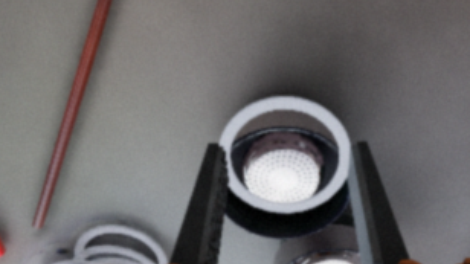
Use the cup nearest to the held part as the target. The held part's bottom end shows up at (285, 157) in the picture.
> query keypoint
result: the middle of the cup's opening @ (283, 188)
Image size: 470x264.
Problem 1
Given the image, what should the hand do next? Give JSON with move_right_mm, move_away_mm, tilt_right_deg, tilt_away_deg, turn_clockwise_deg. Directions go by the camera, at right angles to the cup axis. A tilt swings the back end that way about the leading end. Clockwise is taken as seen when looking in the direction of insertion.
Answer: {"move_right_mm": -0.9, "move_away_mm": 20.9, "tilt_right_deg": 1, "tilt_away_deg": 4, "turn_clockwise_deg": 0}
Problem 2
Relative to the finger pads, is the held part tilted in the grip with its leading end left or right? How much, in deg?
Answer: Hard to tell from this view: probably between 29° left and 49° right. I'd look again from closer, or from another side.
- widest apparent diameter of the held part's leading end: 132 px
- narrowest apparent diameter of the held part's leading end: 114 px
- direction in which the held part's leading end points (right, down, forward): [-0.02, -0.50, 0.87]
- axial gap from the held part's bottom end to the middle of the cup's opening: 5 mm
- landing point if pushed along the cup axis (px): (285, 151)
